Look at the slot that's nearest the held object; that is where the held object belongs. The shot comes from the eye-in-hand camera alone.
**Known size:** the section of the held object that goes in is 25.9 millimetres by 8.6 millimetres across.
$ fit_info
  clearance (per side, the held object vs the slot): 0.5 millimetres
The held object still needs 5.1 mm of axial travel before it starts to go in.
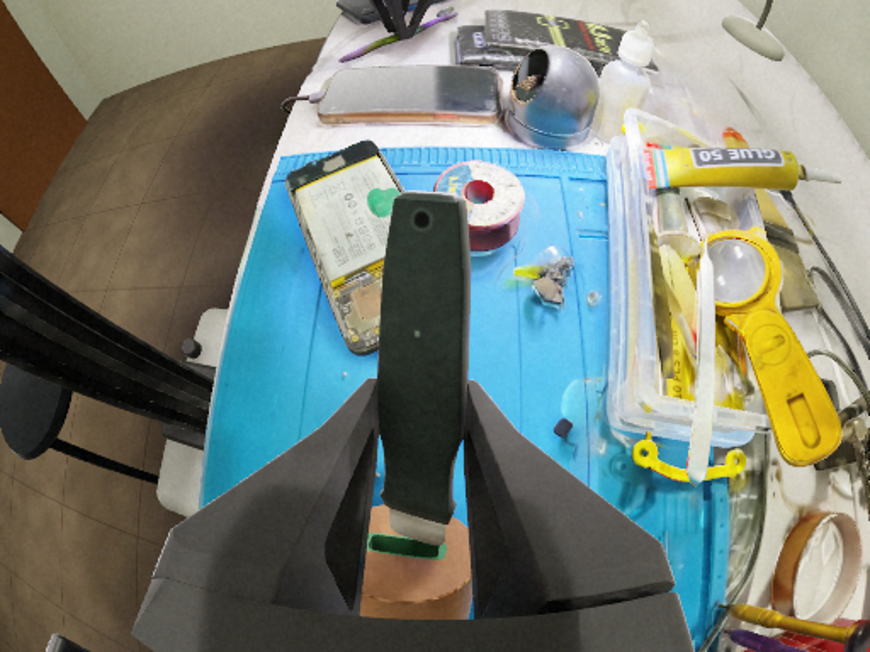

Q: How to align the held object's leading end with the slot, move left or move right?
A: left

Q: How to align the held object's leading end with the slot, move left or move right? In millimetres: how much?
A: left, 4.6 mm

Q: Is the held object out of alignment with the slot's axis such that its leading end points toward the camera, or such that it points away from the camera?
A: away

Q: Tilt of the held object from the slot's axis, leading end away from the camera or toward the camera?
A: away

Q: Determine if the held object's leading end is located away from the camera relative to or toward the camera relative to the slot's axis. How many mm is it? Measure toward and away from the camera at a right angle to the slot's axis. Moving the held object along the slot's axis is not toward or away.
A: toward, 1.4 mm

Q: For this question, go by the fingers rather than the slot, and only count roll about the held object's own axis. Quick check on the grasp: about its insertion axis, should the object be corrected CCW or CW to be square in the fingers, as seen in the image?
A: CCW

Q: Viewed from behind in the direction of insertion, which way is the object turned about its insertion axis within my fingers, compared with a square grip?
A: Clockwise

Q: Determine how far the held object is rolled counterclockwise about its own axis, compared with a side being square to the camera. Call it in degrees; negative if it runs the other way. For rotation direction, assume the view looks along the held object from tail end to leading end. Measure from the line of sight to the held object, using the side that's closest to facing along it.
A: -19.6

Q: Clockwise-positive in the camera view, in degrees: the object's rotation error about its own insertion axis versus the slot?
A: 12.7°

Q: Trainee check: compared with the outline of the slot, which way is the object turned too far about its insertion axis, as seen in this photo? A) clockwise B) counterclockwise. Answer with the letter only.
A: A

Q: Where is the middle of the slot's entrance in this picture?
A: [403, 546]

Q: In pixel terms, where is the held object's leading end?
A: [416, 539]

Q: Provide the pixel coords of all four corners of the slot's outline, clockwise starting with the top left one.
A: [372, 533], [440, 542], [437, 558], [366, 549]

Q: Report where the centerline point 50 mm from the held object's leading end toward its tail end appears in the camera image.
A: [420, 439]

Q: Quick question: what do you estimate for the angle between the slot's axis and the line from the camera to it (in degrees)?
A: 47.2°

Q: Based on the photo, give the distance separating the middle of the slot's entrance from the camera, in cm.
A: 16.4 cm

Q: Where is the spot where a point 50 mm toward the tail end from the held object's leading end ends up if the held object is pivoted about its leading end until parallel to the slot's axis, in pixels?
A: [422, 422]

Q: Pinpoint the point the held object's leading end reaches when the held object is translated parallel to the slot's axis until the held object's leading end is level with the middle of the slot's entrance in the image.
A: [415, 549]
